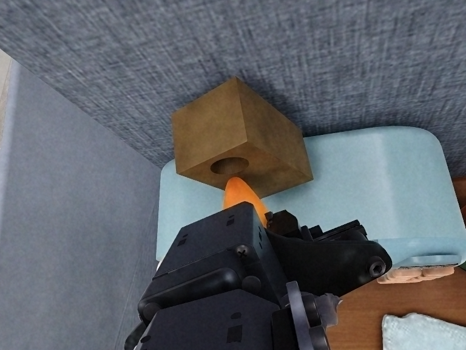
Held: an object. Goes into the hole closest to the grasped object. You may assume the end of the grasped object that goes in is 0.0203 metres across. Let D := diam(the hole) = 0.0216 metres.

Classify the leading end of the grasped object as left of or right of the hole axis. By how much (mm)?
right, 0.9 mm

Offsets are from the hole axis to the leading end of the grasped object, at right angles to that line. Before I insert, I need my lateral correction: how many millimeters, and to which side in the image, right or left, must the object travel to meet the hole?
0.9 mm, left

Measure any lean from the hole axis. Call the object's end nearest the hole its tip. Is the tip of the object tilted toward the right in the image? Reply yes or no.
no

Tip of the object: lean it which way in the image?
Right

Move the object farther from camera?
No

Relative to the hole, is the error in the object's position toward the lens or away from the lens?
Away from the lens
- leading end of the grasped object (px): [233, 177]
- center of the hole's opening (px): [229, 166]
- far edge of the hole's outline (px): [231, 173]
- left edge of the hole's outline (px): [210, 169]
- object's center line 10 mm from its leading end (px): [237, 193]
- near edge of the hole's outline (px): [228, 157]
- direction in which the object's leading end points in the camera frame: [-0.26, -0.88, 0.40]
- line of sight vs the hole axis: 65 deg
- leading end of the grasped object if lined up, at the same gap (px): [230, 172]
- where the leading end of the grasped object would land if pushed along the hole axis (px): [232, 171]
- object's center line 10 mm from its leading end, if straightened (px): [235, 194]
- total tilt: 7 deg
